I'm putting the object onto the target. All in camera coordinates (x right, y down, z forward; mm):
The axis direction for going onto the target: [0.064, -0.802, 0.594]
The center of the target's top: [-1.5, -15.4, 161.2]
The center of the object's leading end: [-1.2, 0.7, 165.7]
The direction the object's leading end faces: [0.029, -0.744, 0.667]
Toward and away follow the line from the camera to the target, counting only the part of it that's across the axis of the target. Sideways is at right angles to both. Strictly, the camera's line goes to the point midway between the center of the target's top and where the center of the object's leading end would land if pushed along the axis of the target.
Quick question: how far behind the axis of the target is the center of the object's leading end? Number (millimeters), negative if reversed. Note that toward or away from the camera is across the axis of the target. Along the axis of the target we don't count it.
+13.1
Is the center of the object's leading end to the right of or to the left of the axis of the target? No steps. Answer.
Right
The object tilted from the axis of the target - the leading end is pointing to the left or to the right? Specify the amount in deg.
1.6 degrees left
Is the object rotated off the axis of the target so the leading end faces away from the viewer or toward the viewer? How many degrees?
5.4 degrees away
